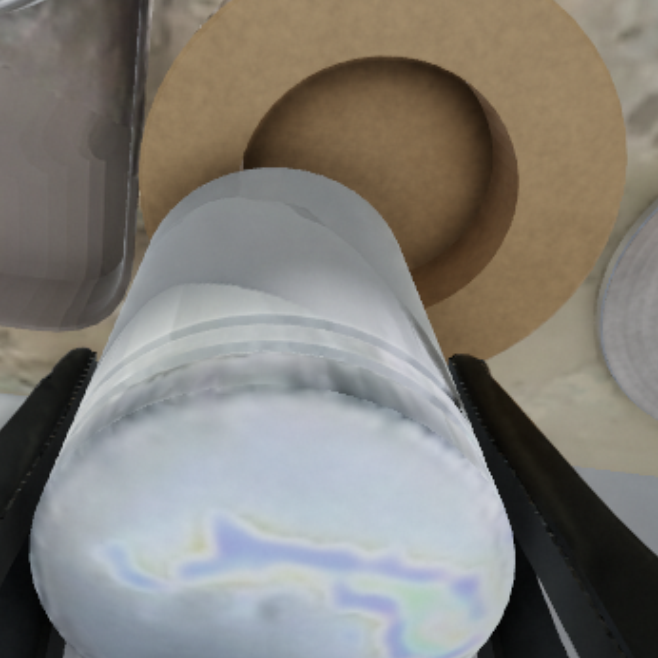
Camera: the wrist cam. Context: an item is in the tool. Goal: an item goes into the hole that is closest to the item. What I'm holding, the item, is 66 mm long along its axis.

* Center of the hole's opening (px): [375, 198]

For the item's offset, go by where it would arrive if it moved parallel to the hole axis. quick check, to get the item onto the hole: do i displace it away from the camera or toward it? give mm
toward the camera, 18 mm

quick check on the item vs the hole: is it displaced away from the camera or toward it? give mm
away from the camera, 18 mm
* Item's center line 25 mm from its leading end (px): [274, 373]
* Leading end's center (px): [273, 291]

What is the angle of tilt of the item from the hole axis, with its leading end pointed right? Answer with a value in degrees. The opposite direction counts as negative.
-1.3

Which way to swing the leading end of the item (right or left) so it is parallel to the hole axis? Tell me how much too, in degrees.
1.3° right
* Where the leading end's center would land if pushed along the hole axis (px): [273, 281]
